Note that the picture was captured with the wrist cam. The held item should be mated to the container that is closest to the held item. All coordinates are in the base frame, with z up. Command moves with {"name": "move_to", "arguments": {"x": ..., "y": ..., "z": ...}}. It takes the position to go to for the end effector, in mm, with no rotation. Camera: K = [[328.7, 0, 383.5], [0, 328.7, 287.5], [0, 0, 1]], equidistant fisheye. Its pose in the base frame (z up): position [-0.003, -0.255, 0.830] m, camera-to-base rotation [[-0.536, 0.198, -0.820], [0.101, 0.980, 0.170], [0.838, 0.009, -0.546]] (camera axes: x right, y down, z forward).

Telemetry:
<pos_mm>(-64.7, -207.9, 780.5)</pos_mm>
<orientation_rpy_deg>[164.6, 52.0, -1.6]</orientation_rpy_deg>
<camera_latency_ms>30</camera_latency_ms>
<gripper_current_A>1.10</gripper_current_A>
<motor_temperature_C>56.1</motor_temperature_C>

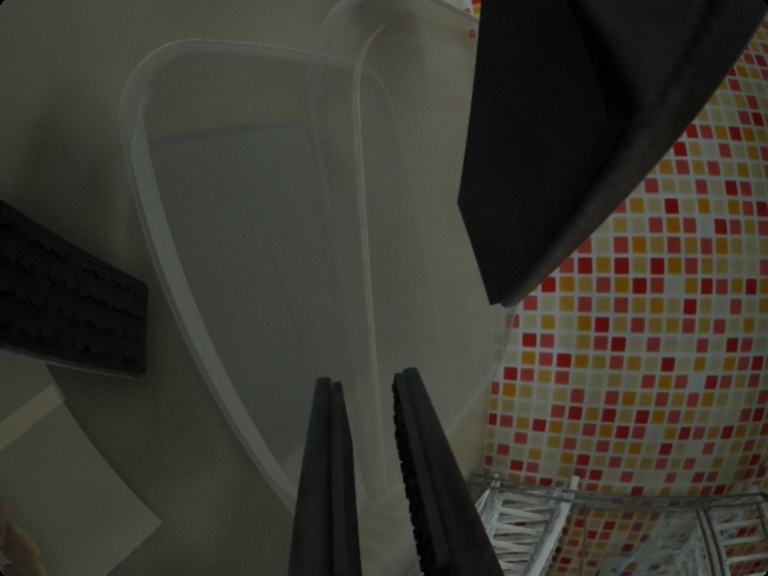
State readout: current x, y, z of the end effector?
(-64.7, -207.9, 780.5)
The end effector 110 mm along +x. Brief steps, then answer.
Now at (-64.7, -207.9, 780.5)
Move by (110.0, 0.0, 0.0)
x: -64.7 + 110.0 = 45.3
y: -207.9 + 0.0 = -207.9
z: 780.5 + 0.0 = 780.5
Final answer: {"name": "move_to", "arguments": {"x": 45.3, "y": -207.9, "z": 780.5}}
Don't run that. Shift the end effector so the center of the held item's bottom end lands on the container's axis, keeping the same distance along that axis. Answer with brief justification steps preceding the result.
Now at (-64.7, -207.9, 780.5)
Move by (22.1, -4.1, 0.0)
x: -64.7 + 22.1 = -42.6
y: -207.9 - 4.1 = -212.0
z: 780.5 + 0.0 = 780.5
Final answer: {"name": "move_to", "arguments": {"x": -42.6, "y": -212.0, "z": 780.5}}
